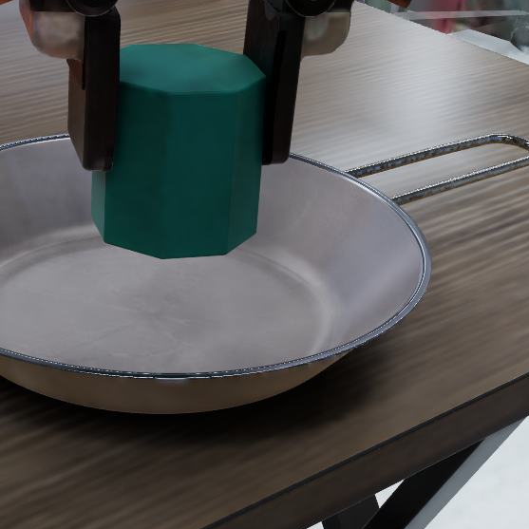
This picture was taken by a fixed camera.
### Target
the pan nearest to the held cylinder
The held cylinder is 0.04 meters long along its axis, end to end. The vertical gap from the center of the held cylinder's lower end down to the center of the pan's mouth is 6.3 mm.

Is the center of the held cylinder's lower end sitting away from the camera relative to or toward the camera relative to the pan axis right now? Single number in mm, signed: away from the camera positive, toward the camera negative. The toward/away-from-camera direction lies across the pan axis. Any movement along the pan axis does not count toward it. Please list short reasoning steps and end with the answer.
Lower end at (173, 226), pan at (156, 235)
Gap along the axis ≈ 6.3 mm
Pushed straight in, it lands at (172, 250)
Its miss has a component of 14.0 px toward the camera
Scale that way ≈ 1.78 px/mm
Offset = 14.0 / 1.78 = 7.9 mm
So: -7.9

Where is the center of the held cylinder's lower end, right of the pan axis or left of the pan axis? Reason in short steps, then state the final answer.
Lower end at (173, 226), pan at (156, 235)
Gap along the axis ≈ 6.3 mm
Pushed straight in, it lands at (172, 250)
Its miss has a component of 16.3 px right
Scale that way ≈ 4.11 px/mm
Offset = 16.3 / 4.11 = 4.0 mm
So: Right

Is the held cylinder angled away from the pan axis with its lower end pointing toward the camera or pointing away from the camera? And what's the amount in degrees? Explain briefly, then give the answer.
Lower end at (173, 226)
30 mm back along its center line: (179, 107)
If it were straight, that would be at (179, 109)
The difference has a component of 1.4 px away from the camera
At about 1.52 px/mm, that's 1.4 / 1.52 = 0.9 mm
Its upper end leans asin(0.9 / 30) = 2° that way, so its lower end points toward the camera
So: Toward, 2°
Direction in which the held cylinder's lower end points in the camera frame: [-0.08, 0.90, 0.42]
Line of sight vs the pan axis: 65°
